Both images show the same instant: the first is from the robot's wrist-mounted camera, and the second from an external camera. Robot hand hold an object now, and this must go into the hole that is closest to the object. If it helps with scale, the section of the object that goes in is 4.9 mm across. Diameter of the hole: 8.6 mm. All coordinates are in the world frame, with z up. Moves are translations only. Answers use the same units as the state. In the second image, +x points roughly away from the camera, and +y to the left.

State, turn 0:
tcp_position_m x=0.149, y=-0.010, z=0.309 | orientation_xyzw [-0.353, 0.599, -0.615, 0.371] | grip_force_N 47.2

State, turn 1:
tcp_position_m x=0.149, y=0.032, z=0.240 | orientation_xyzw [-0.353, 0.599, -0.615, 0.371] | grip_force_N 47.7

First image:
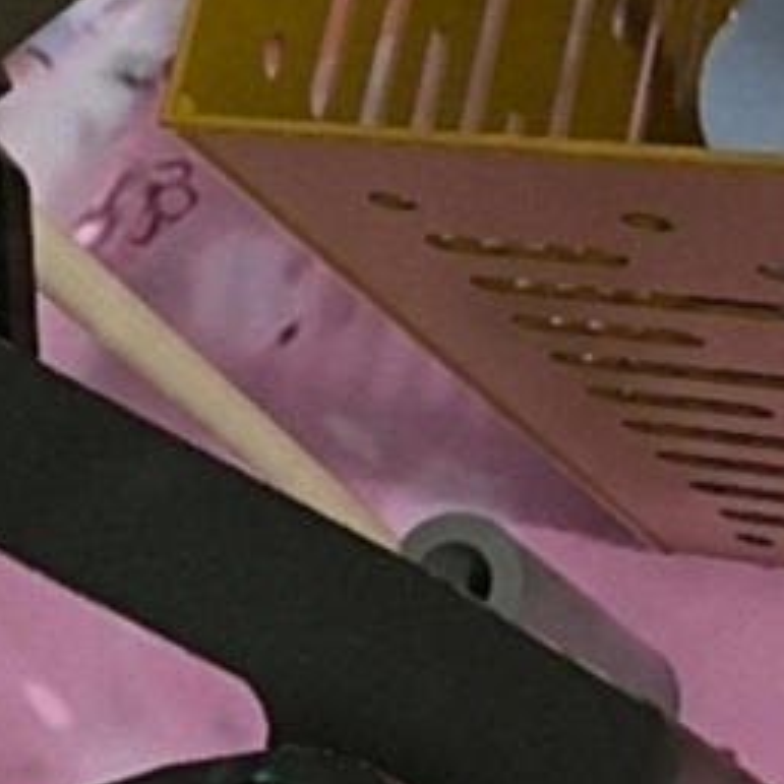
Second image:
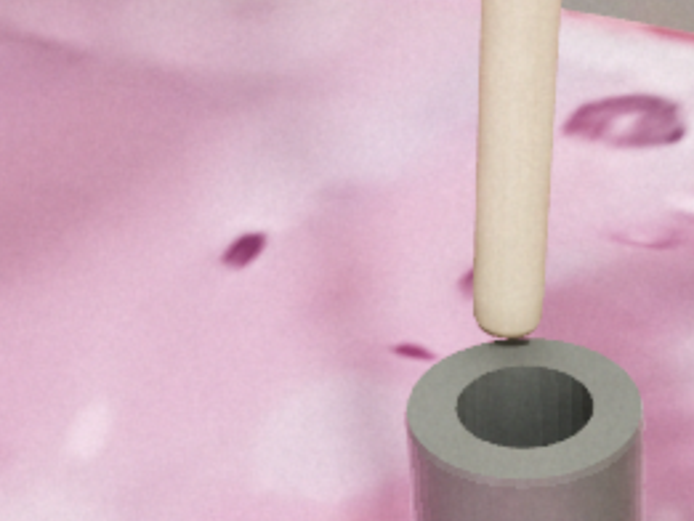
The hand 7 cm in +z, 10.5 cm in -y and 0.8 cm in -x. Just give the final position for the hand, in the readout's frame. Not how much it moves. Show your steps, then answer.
Now at x=0.149, y=0.032, z=0.240
Move by x=-0.008, y=-0.105, z=0.070
x: 0.149 - 0.008 = 0.141
y: 0.032 - 0.105 = -0.073
z: 0.240 + 0.070 = 0.310
So: x=0.141, y=-0.073, z=0.310
